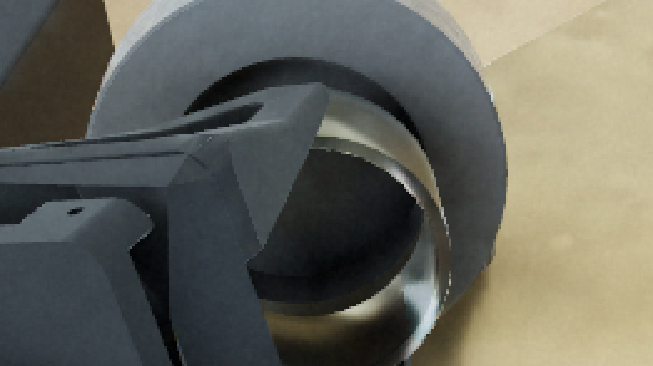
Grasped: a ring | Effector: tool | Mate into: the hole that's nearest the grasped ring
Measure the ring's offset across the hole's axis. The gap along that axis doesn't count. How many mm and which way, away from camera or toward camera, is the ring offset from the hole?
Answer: 1 mm away from the camera.
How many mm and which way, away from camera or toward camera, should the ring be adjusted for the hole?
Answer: 1 mm toward the camera.
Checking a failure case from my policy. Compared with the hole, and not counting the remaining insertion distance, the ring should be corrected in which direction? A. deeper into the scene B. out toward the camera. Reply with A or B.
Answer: B
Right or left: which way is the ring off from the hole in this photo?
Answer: It's off to the right.
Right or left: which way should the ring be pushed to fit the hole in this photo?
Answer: It should be pushed to the left.
